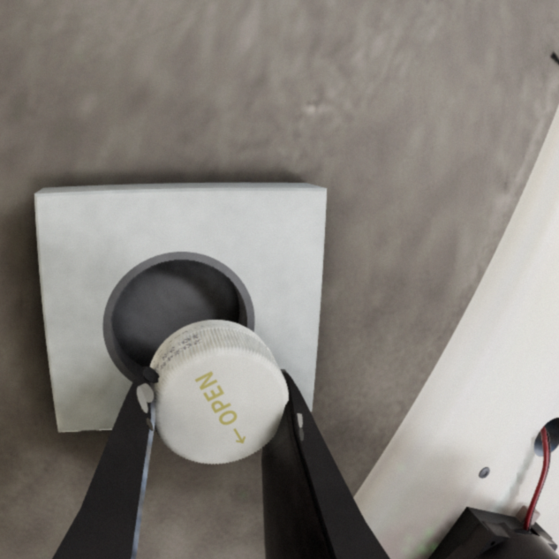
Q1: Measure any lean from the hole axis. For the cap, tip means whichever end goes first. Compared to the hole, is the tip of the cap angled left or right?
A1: Right.
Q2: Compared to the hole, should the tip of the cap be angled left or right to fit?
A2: Left.
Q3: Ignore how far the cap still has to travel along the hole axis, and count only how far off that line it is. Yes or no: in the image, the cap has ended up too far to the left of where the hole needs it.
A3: No
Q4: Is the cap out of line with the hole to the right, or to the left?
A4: right
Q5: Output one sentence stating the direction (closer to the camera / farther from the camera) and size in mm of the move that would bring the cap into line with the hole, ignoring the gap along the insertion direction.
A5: Move it 10 mm closer to the camera.
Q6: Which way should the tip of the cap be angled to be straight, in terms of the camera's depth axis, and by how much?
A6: Away from the camera, 2°
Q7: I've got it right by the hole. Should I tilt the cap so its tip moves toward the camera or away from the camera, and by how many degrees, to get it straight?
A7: Tip away from the camera, 2°
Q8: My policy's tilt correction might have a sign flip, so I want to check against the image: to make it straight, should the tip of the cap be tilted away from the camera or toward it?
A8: The tip should be tilted away from the camera.
